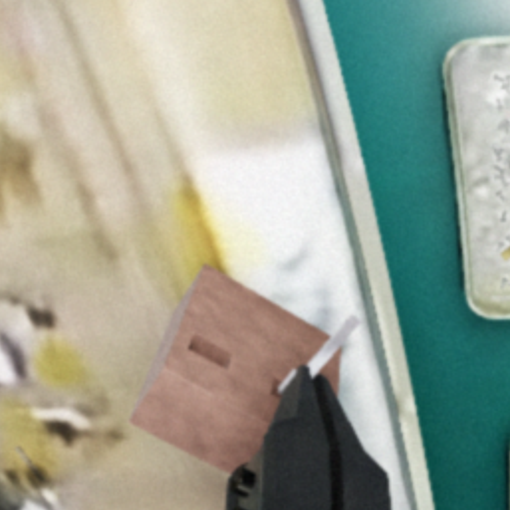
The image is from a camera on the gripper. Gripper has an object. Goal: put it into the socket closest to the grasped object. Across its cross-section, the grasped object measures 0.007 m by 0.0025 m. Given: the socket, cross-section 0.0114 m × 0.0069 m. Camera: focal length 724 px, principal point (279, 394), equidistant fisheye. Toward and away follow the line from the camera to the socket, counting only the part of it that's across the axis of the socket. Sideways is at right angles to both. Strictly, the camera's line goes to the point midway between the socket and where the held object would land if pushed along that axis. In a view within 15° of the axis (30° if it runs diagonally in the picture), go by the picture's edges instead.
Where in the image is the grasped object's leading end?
(290, 395)
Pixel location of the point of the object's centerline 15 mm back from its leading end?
(324, 356)
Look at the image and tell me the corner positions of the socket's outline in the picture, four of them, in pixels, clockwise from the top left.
(273, 377), (309, 397), (307, 414), (270, 393)
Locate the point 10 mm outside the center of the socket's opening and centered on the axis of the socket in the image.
(311, 371)
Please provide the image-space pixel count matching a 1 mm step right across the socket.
3.8
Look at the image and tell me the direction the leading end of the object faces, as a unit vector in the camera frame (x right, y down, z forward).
[-0.54, 0.63, 0.56]
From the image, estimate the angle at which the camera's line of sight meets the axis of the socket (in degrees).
55
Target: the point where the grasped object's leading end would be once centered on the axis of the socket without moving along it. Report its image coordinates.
(298, 386)
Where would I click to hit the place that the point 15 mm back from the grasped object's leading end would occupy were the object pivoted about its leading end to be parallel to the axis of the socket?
(323, 356)
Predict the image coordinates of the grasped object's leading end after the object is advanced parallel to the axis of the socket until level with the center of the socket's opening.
(282, 404)
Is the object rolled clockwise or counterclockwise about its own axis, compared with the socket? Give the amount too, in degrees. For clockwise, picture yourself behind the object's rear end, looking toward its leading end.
Unclear from this view: somewhere between 1 deg clockwise and 30 deg counterclockwise. A closer look or another angle would help.
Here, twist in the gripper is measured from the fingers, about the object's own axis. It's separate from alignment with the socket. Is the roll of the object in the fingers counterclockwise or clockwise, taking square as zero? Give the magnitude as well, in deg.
Hard to tell from this view: somewhere between 6 deg clockwise and 24 deg counterclockwise. A closer look or another angle would help.
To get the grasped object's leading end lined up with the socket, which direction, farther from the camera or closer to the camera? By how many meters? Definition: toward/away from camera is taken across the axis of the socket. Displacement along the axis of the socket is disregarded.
0.0054 m farther
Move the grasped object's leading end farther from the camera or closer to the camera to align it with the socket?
Farther
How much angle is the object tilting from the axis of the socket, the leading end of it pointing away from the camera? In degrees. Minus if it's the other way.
-2
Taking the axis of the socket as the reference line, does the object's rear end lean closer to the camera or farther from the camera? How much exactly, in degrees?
2 deg farther
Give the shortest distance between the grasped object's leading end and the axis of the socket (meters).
0.0054
